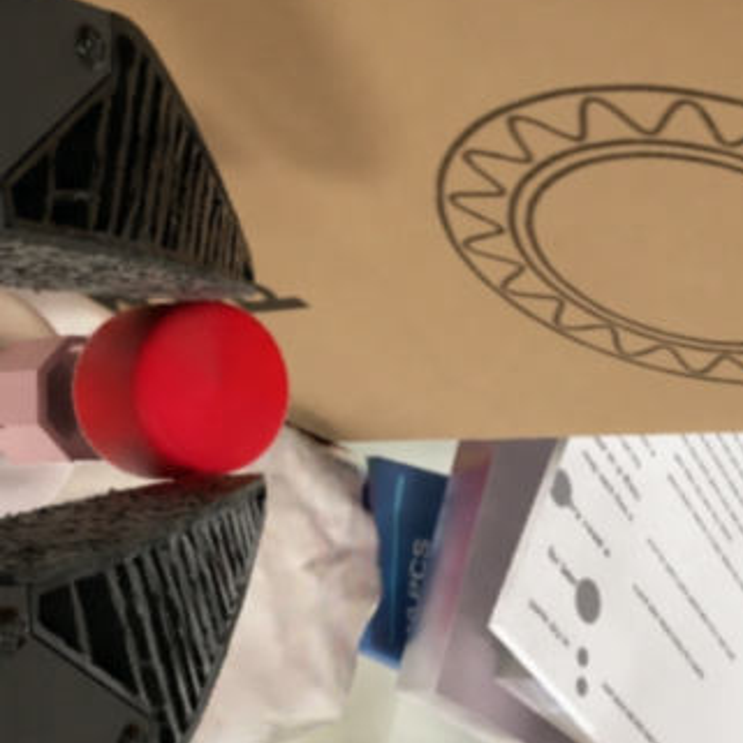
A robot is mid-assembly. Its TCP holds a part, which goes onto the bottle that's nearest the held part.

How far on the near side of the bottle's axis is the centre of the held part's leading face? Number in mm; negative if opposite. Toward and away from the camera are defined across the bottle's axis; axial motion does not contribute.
-0.3
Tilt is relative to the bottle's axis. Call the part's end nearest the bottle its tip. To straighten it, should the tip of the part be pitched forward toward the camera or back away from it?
The tip should be pitched forward toward the camera.
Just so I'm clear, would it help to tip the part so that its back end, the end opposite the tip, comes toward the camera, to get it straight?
No
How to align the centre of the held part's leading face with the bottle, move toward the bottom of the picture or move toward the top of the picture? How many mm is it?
down, 0.1 mm
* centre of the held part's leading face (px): (152, 392)
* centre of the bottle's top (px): (93, 397)
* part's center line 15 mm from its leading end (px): (218, 387)
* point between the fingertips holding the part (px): (229, 386)
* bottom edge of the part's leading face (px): (160, 479)
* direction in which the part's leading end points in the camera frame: [-0.82, 0.05, 0.57]
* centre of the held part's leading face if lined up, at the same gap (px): (150, 393)
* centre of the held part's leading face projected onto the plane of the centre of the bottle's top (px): (95, 397)
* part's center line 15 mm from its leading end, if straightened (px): (233, 386)
